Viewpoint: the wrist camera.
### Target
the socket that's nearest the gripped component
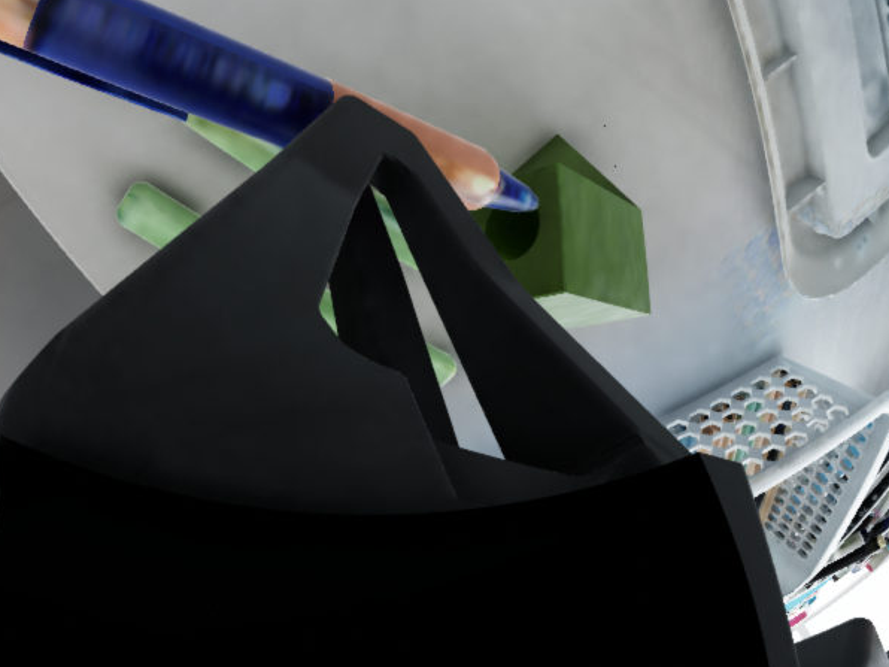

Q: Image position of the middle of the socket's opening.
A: (511, 227)

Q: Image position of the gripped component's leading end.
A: (533, 203)

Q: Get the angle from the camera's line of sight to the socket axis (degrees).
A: 39°

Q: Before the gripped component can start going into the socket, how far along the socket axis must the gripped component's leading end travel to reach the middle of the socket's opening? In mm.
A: 2.8 mm

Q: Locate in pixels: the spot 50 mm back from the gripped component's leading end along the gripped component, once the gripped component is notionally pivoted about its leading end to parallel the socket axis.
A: (350, 120)

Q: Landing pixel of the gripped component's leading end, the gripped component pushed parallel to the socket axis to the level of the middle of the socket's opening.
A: (540, 206)

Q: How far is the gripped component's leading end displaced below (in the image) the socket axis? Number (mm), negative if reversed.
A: -6.5

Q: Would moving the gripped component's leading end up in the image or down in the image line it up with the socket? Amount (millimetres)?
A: Down, 6.5 mm

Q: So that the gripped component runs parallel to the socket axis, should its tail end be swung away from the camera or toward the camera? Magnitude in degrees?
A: Toward, 6°

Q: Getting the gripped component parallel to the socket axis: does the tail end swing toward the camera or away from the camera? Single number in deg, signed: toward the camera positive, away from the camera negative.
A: 6

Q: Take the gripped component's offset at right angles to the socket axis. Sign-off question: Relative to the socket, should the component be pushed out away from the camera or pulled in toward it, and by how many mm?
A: Out away from the camera, 5.1 mm
